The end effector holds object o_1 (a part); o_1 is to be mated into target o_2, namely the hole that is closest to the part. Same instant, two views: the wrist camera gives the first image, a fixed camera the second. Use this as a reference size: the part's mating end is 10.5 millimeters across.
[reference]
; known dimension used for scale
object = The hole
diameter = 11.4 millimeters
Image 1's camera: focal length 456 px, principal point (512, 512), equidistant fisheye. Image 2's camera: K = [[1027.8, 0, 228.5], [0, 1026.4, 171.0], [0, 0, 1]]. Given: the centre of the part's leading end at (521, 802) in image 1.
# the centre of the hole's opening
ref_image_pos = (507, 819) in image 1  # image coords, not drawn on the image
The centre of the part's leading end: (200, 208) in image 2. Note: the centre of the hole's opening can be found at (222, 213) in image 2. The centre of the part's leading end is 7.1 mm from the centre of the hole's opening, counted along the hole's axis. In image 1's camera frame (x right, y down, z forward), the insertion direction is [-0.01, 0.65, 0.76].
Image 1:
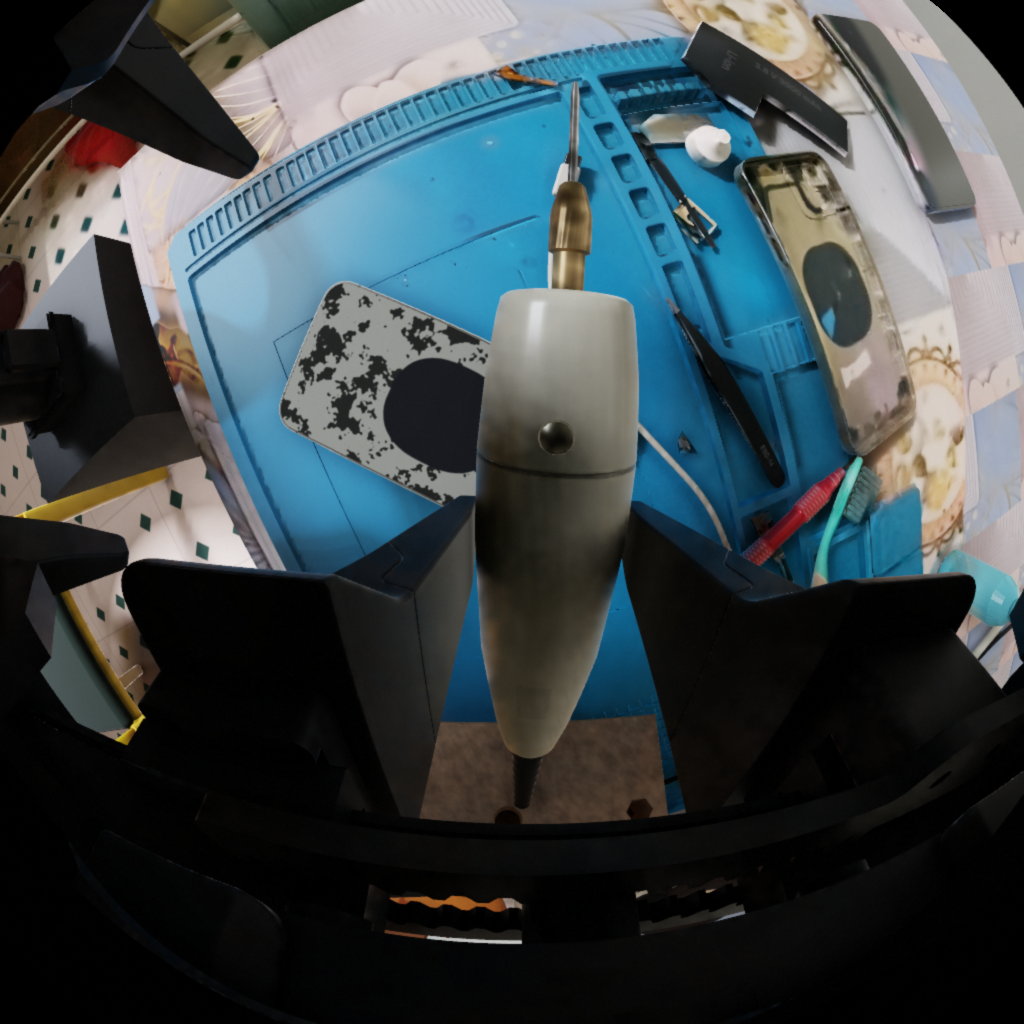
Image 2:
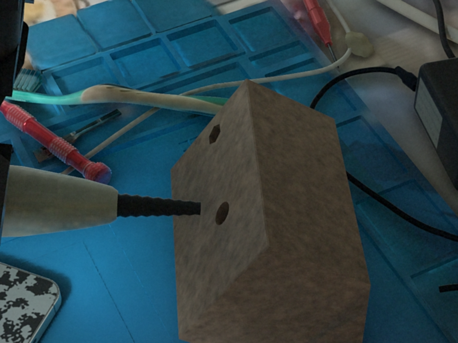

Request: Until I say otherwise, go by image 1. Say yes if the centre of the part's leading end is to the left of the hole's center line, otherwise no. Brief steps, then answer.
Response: Leading end at (521, 802), hole at (507, 819)
Gap along the axis ≈ 7.1 mm
Pushed straight in, it lands at (521, 803)
Its miss has a component of 13.6 px to the right
Scale that way ≈ 2.54 px/mm
Offset = 13.6 / 2.54 = 5.4 mm
So: no
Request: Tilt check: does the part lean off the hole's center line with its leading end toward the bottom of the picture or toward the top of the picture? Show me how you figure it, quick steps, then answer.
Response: Leading end at (521, 802)
50 mm back along its center line: (531, 719)
If it were straight, that would be at (527, 790)
The difference has a component of 74.4 px toward the top of the picture
At about 3.18 px/mm, that's 74.4 / 3.18 = 23.4 mm
Its rear end leans asin(23.4 / 50) = 28° that way, so its leading end points toward the bottom of the picture
So: down
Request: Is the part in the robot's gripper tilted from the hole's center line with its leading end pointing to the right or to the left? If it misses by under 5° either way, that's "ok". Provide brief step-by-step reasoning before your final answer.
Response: Leading end at (521, 802)
50 mm back along its center line: (531, 719)
If it were straight, that would be at (527, 790)
The difference has a component of 5.9 px to the right
At about 3.39 px/mm, that's 5.9 / 3.39 = 1.7 mm
Its rear end leans asin(1.7 / 50) = 2° that way, so its leading end points to the left
So: ok
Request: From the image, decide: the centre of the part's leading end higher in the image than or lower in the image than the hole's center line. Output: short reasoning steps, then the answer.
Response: Leading end at (521, 802), hole at (507, 819)
Gap along the axis ≈ 7.1 mm
Pushed straight in, it lands at (521, 803)
Its miss has a component of 16.2 px toward the top of the picture
Scale that way ≈ 2.36 px/mm
Offset = 16.2 / 2.36 = 6.9 mm
So: higher
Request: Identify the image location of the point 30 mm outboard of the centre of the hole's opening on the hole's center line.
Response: (508, 817)
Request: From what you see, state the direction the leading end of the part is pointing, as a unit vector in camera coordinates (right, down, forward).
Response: [-0.05, 0.93, 0.37]
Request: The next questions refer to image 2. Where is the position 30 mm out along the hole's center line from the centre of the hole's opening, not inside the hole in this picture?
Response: (165, 191)
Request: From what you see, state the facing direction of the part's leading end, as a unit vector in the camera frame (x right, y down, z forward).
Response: [1.00, 0.04, 0.09]
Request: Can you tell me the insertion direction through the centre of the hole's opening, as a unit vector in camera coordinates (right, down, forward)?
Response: [0.83, 0.34, 0.43]
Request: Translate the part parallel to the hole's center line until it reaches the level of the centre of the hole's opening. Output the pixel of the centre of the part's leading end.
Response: (213, 213)
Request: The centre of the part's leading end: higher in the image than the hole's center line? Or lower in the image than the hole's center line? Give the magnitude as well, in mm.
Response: 1.5 mm lower
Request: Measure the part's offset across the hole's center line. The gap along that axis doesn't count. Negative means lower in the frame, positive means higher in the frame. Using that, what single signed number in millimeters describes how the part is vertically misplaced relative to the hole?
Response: -1.5 mm
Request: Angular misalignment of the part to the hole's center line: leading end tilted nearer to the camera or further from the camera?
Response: nearer
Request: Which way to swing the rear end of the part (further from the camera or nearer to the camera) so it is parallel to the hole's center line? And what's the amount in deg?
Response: 21° nearer
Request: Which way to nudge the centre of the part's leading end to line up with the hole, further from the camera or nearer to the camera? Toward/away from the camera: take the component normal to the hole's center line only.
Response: nearer
